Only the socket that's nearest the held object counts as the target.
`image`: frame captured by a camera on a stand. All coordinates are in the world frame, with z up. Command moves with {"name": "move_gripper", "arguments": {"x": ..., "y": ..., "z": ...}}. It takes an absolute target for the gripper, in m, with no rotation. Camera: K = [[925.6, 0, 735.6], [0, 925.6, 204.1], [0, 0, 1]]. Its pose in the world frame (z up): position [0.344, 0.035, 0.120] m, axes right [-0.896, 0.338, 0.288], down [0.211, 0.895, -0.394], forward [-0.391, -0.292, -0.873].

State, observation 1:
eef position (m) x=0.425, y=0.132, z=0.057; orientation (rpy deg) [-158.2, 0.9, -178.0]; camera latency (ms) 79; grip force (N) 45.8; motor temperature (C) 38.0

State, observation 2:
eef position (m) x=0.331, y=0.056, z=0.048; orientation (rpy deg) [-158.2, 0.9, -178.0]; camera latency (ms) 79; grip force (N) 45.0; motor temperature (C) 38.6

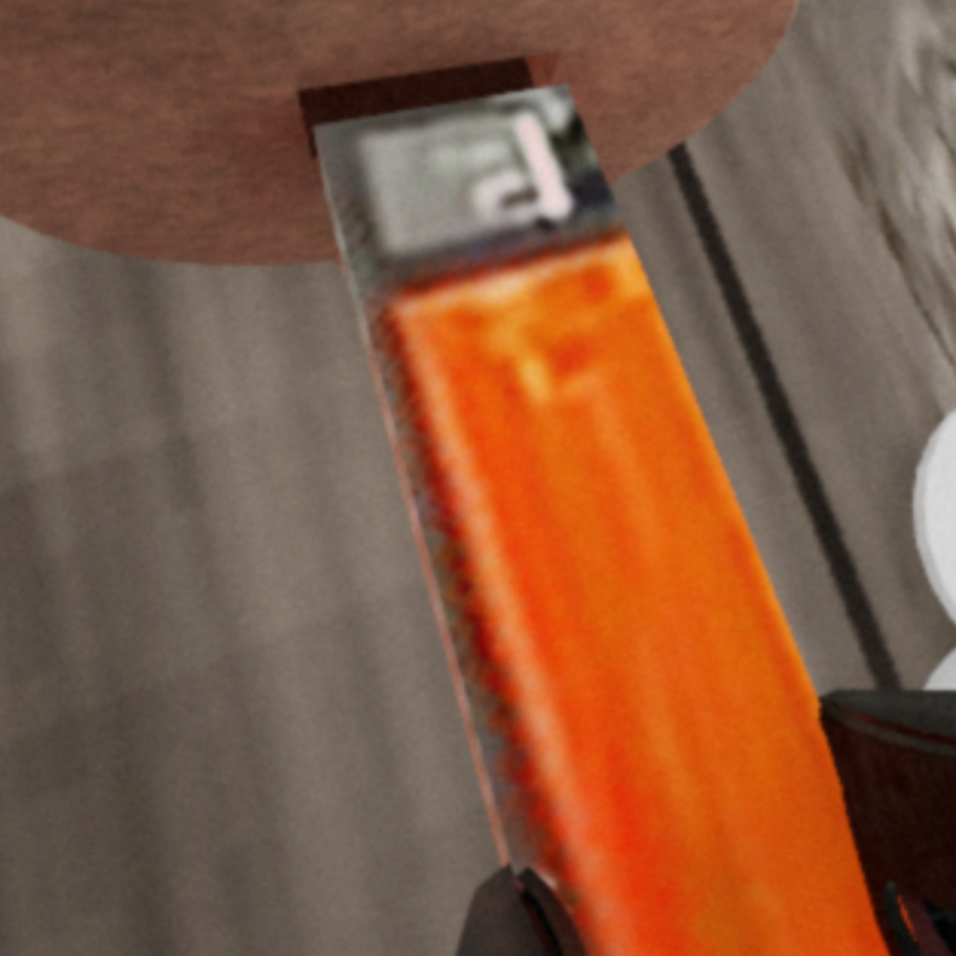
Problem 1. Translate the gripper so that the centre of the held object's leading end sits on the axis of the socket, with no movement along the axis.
{"name": "move_gripper", "arguments": {"x": 0.331, "y": 0.056, "z": 0.048}}

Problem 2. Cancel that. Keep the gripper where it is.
{"name": "move_gripper", "arguments": {"x": 0.331, "y": 0.056, "z": 0.048}}

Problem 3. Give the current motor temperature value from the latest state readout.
38.6 C

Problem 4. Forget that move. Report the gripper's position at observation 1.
x=0.425, y=0.132, z=0.057
